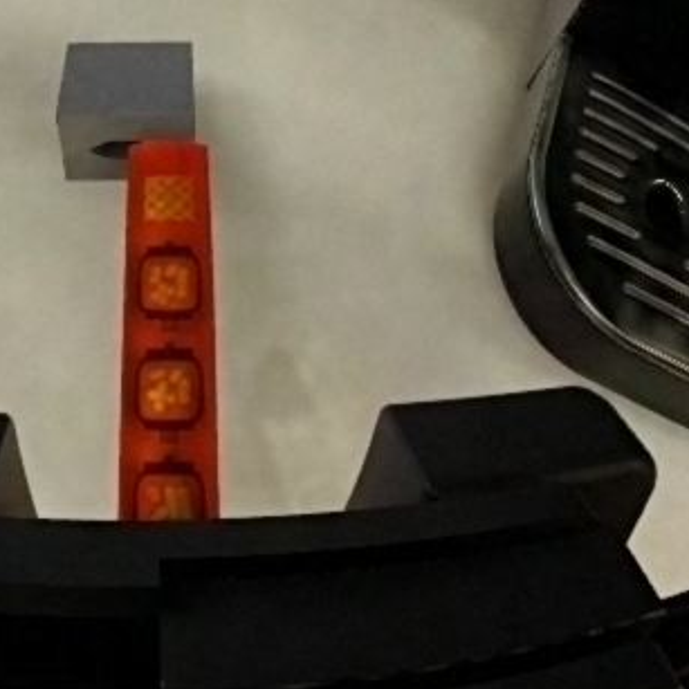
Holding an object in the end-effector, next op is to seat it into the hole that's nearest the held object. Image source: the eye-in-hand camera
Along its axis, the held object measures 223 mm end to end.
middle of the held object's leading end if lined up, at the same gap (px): (129, 167)
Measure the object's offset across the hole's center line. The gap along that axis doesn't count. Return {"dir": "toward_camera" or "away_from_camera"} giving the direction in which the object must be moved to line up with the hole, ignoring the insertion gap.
{"dir": "away_from_camera"}
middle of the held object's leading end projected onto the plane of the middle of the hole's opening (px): (167, 127)
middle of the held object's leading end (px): (167, 144)
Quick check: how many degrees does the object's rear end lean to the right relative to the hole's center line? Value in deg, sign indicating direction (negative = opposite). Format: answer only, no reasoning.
1
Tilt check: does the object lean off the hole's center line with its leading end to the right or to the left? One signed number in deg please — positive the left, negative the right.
1
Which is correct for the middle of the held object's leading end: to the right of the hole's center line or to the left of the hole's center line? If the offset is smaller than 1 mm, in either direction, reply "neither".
right
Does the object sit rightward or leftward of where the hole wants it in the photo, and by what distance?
Rightward, 11 mm
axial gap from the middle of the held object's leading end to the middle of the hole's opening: 7 mm
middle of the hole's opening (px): (130, 149)
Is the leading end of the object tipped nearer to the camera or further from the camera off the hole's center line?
nearer
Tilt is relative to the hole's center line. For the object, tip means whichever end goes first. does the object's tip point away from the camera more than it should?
no
